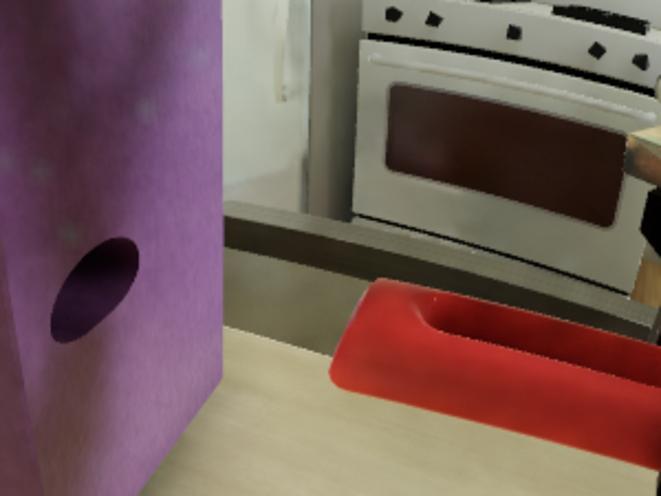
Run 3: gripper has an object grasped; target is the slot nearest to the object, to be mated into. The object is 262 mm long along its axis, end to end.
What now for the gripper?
Tilt the object's back end 3° away from the camera, pivoting on its leading end. Move the object 0.9 mm away from the camera. Then push it straight in.
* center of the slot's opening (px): [98, 284]
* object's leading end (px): [349, 324]
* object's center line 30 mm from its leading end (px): [610, 389]
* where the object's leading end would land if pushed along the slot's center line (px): [95, 283]
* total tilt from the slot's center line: 3°
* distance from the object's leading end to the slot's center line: 0.9 mm
